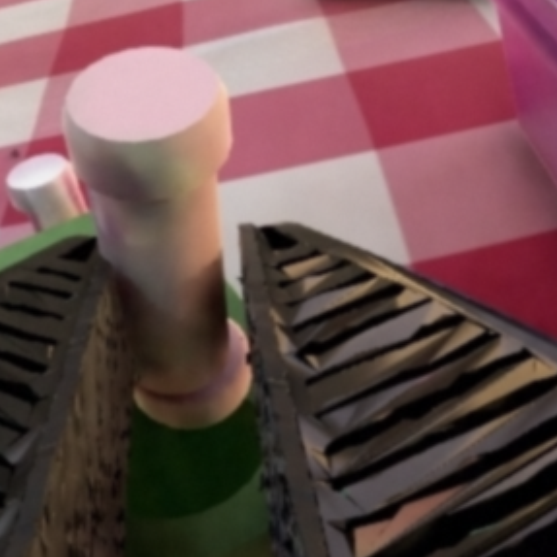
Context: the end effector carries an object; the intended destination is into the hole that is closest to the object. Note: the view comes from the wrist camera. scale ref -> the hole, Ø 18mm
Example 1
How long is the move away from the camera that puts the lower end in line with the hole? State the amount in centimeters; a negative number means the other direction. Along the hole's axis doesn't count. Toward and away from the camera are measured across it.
-0.66
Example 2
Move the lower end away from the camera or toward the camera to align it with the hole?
Toward
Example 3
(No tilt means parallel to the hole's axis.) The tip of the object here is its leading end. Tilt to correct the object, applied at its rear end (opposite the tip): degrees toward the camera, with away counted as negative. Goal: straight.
-16°
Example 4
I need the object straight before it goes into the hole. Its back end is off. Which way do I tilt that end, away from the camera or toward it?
Away from the camera.
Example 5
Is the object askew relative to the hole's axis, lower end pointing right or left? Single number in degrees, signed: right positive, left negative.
-5
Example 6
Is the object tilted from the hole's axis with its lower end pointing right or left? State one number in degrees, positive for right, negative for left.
-5
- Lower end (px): (191, 384)
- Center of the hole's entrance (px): (180, 449)
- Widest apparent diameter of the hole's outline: 181 px
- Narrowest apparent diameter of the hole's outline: 124 px
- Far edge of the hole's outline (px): (160, 393)
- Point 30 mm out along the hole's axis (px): (87, 204)
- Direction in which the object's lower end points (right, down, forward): [0.06, 0.76, 0.64]
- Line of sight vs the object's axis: 34°
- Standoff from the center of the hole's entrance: 0.20 cm
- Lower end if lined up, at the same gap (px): (175, 436)
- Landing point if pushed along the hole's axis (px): (196, 397)
